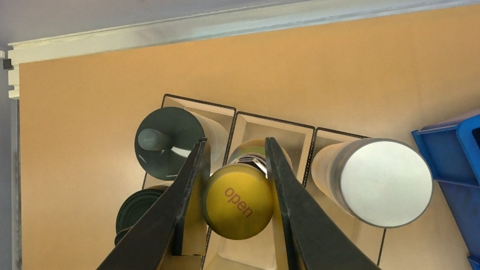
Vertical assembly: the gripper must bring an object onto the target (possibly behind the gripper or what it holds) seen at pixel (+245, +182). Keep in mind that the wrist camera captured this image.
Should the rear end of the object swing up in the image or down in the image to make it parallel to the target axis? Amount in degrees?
3 deg up
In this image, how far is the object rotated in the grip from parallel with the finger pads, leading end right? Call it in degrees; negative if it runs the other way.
0
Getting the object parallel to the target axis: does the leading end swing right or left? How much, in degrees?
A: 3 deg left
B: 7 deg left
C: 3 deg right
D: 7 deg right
D
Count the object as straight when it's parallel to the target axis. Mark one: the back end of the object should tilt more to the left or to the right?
left
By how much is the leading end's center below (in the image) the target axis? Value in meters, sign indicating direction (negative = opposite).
0.0056
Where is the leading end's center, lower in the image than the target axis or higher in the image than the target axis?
Lower
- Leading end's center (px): (238, 197)
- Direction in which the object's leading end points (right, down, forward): [0.02, 0.02, 1.00]
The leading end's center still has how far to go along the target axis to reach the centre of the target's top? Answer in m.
Hard to tell when looking along the axis: probably 0.0070 to 0.0230 m. A side view would help.
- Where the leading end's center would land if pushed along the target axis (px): (242, 193)
